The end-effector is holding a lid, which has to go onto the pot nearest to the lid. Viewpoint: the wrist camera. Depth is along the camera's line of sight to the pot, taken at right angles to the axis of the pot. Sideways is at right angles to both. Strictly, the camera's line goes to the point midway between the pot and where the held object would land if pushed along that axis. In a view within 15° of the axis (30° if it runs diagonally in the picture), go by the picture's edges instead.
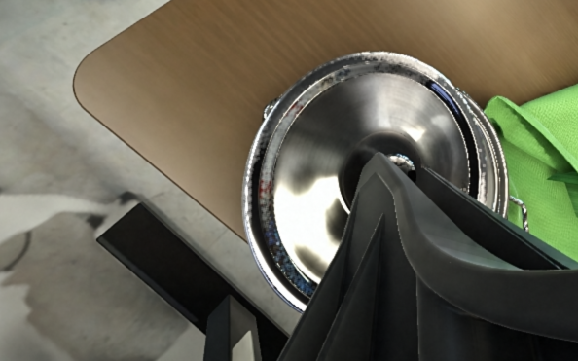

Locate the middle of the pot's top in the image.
(421, 187)
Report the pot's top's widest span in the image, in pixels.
248 px
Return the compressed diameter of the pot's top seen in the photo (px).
202 px
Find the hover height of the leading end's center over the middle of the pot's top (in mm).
10 mm
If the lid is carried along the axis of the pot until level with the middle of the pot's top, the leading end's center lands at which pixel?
(373, 173)
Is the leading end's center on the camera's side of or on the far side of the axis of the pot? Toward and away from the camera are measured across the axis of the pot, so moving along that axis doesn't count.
camera's side
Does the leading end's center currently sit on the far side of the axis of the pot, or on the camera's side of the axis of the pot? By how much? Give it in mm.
camera's side, 24 mm
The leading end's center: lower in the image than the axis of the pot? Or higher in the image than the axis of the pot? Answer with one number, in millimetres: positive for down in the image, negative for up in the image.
-1
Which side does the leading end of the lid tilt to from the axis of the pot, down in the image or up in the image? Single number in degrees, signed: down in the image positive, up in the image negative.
-0.3
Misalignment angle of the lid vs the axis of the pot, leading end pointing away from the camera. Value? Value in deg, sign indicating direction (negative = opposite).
+0.2
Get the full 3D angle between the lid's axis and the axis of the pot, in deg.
0.4 deg
